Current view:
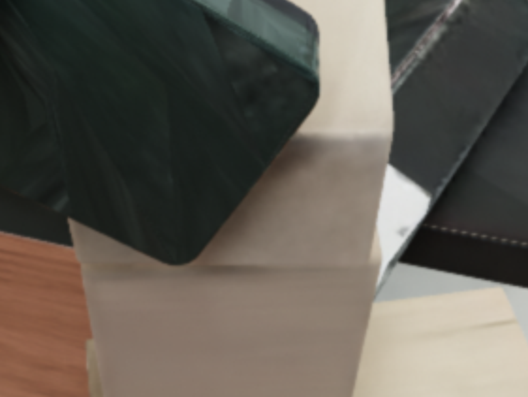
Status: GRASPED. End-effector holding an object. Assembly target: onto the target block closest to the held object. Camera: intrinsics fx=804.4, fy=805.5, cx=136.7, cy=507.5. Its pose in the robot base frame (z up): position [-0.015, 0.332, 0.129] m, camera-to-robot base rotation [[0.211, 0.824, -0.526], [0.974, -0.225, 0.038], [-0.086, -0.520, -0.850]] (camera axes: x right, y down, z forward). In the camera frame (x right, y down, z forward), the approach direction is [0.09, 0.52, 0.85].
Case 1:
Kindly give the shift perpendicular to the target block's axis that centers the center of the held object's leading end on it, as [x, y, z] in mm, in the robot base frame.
[-0.5, 0.0, 0.0]
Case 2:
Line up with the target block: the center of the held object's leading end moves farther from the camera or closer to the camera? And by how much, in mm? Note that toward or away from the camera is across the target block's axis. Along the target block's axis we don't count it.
farther, 0.5 mm
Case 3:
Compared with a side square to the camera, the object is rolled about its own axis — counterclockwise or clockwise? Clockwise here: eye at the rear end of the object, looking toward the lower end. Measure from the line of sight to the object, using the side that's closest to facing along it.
clockwise
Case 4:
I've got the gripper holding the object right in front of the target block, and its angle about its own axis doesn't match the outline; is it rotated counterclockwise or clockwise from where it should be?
It's rotated 4.3° clockwise from where it should be.
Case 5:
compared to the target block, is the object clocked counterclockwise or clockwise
clockwise
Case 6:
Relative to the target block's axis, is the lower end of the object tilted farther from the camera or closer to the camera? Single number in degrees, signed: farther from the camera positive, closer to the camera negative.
0.4
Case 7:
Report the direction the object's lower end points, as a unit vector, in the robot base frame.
[-0.01, 0.00, -1.00]
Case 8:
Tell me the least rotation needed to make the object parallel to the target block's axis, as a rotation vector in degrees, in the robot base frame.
[0, 0, 0]
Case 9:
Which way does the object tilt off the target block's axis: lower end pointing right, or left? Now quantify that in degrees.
right, 0.1°
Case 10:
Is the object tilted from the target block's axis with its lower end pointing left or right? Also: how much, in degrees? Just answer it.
right, 0.1°
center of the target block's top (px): (226, 170)
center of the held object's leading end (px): (228, 171)
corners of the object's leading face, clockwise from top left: (112, 92), (361, 87), (371, 270), (76, 267)
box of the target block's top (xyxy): [77, 82, 387, 271]
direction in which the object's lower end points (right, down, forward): [0.09, 0.51, 0.85]
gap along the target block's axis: 0.2 mm
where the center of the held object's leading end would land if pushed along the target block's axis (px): (228, 173)
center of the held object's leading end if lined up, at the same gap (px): (226, 168)
